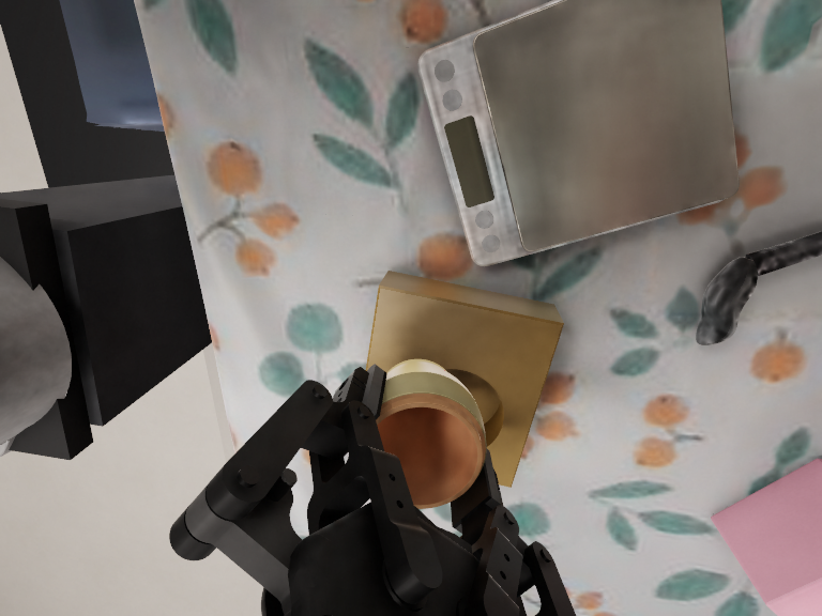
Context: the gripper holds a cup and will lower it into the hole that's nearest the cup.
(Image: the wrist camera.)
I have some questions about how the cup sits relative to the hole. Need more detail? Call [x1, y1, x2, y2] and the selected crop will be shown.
[300, 270, 560, 530]
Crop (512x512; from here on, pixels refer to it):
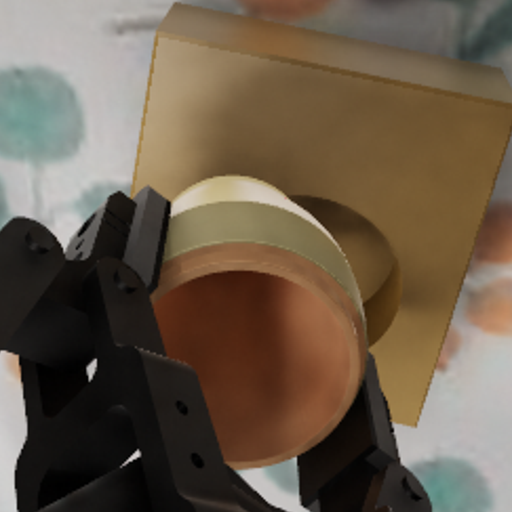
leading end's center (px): (231, 243)
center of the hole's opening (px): (299, 284)
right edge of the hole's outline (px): (400, 300)
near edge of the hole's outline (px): (313, 196)
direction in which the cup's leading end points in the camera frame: [-0.01, -0.30, 0.95]
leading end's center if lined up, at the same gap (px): (299, 295)
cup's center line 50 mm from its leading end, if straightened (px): (206, 361)
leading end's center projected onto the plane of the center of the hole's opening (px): (233, 233)

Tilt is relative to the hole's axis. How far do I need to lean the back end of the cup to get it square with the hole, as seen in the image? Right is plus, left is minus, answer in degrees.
-7°

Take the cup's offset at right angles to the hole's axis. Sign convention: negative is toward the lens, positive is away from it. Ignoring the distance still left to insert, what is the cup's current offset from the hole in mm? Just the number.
-13.1

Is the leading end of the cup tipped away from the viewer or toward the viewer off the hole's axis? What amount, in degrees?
away, 3 deg

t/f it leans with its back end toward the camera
true
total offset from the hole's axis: 23.8 mm
